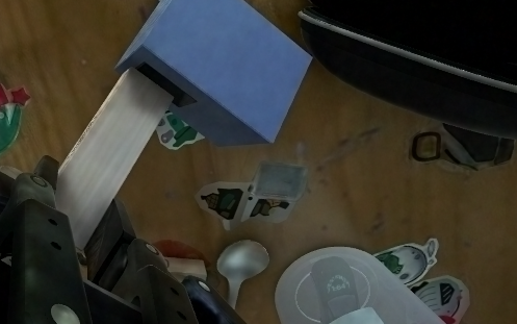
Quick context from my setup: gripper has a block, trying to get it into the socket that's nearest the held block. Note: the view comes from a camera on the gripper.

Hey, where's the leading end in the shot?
(148, 84)

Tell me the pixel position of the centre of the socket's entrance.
(162, 86)

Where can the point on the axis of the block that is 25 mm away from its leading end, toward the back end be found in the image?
(120, 128)

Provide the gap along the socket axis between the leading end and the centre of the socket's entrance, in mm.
1.3

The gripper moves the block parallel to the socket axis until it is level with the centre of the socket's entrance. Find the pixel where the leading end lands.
(149, 82)

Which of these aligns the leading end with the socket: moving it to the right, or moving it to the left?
Right

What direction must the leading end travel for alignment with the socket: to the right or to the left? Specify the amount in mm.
6.0 mm right

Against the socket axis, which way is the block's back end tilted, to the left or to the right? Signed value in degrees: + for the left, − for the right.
0

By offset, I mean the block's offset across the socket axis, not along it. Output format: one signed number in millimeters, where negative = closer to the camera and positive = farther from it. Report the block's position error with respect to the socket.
4.7

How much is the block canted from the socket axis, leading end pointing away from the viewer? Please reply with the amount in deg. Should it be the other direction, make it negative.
-1

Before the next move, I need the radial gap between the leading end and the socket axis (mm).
7.6
